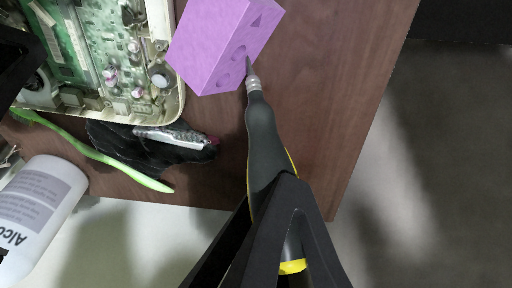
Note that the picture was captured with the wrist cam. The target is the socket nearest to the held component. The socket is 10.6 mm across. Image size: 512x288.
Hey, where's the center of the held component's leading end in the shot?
(247, 55)
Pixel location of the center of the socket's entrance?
(238, 53)
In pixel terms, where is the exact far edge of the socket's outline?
(242, 56)
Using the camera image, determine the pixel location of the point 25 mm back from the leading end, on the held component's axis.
(255, 94)
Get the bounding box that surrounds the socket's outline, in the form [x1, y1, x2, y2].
[231, 45, 246, 61]
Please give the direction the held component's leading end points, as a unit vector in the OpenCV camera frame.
[-0.17, -0.90, 0.39]
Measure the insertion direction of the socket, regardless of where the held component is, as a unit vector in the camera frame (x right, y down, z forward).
[-0.66, -0.71, 0.23]
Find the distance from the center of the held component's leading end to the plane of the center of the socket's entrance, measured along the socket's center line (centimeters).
0.46
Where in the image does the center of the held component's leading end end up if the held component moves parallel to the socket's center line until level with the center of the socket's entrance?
(242, 50)
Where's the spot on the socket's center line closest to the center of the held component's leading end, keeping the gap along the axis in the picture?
(244, 58)
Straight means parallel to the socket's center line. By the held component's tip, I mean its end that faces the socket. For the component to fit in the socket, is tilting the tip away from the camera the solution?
No
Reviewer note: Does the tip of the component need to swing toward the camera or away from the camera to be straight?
The tip needs to swing 19° toward the camera.
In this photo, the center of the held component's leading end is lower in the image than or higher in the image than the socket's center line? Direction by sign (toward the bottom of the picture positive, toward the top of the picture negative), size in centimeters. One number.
-0.25
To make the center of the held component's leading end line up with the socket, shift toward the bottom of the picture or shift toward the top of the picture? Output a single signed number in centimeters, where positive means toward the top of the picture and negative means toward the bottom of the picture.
-0.25
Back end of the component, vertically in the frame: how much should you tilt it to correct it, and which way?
26°, up
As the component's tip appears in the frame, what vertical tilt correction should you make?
Tip tilted down
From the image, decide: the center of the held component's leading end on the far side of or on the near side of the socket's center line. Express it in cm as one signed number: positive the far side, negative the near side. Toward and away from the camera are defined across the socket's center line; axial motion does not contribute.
+0.03
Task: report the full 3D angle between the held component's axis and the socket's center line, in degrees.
32
